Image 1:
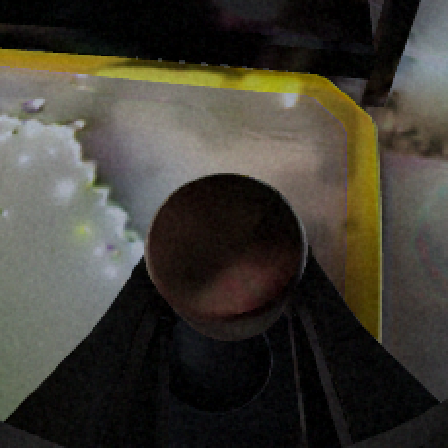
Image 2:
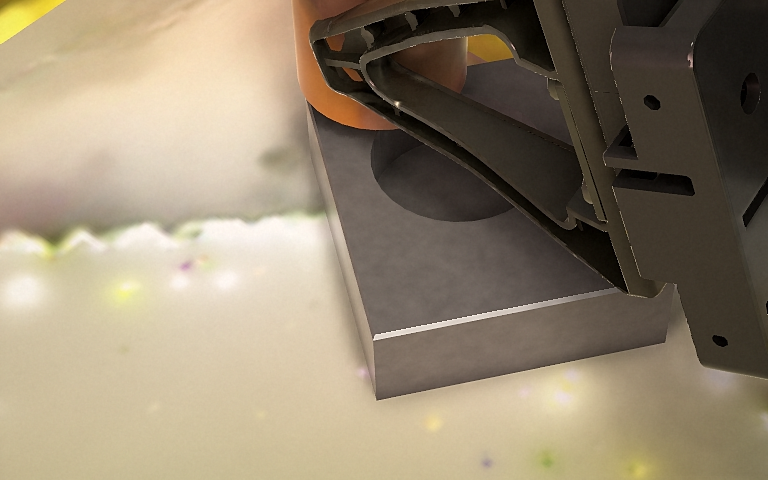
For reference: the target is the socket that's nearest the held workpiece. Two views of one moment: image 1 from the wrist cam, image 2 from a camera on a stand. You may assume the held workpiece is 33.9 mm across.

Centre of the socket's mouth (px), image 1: x=211, y=358
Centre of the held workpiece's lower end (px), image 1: x=230, y=283
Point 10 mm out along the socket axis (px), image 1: x=207, y=356
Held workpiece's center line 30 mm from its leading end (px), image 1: x=226, y=254
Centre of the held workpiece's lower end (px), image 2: x=382, y=70
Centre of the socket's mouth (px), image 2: x=458, y=155
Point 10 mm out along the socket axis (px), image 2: x=458, y=119
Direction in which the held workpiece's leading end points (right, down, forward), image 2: [0.02, 0.66, 0.75]
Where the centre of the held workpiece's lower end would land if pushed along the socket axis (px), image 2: x=383, y=96
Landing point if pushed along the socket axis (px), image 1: x=231, y=288
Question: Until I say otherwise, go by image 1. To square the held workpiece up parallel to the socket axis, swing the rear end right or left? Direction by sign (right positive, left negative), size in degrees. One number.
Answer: -1
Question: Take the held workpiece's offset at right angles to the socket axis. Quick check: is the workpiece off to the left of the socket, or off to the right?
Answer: It's off to the right.
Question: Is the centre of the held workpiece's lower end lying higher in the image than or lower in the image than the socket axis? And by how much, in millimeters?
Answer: Higher, 21.8 mm
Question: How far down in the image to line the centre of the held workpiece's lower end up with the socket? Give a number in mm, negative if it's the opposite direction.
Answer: 21.8
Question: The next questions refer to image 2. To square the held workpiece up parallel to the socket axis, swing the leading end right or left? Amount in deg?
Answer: 0 degrees
